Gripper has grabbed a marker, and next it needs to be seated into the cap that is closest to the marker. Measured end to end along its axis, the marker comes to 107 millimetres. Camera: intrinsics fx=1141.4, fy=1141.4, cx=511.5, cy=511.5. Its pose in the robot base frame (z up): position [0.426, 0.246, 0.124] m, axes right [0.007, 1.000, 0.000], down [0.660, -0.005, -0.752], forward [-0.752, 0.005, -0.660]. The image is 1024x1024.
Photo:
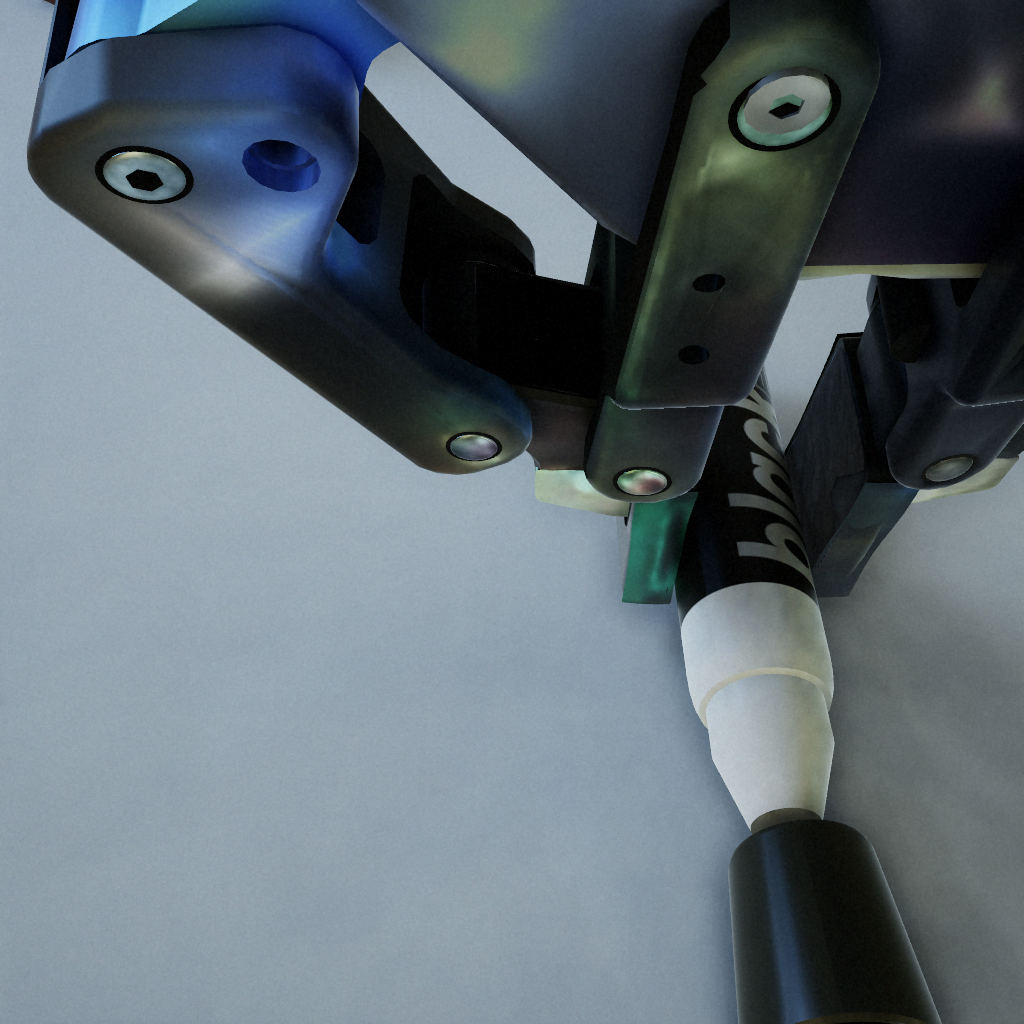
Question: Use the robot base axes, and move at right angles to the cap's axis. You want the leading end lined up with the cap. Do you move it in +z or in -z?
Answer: -z
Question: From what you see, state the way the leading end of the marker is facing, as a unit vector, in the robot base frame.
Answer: [1.00, -0.01, -0.07]
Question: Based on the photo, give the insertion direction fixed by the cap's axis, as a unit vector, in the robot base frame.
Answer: [1.00, 0.00, 0.01]
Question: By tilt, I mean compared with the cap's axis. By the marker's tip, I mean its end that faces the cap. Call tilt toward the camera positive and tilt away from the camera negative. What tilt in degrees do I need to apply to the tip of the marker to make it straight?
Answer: +4°
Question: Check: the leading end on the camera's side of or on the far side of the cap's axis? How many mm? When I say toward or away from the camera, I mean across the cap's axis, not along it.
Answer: Camera's side, 2.3 mm
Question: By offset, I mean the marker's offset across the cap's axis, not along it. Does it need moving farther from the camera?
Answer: Yes.
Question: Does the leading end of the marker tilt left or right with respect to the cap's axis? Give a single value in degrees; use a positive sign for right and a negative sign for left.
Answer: -2
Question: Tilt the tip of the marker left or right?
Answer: Right
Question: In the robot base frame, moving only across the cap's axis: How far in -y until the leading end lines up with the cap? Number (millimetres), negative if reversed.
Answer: -1.3
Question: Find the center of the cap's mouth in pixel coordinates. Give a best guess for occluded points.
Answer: [800, 860]
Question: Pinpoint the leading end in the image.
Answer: [786, 826]
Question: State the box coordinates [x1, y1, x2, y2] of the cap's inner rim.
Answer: [734, 822, 866, 895]
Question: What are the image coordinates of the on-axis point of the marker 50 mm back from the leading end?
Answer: [729, 510]
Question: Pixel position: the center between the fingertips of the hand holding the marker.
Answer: [724, 535]
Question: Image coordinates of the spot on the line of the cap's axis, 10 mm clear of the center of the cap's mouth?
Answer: [783, 785]
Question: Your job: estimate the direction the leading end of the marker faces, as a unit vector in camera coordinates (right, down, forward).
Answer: [0.00, 0.71, -0.70]
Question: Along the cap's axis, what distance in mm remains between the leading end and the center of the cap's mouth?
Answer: 3.1 mm
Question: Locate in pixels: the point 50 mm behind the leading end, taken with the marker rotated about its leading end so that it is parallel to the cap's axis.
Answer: [721, 531]
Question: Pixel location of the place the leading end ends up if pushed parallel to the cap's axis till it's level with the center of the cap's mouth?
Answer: [791, 849]
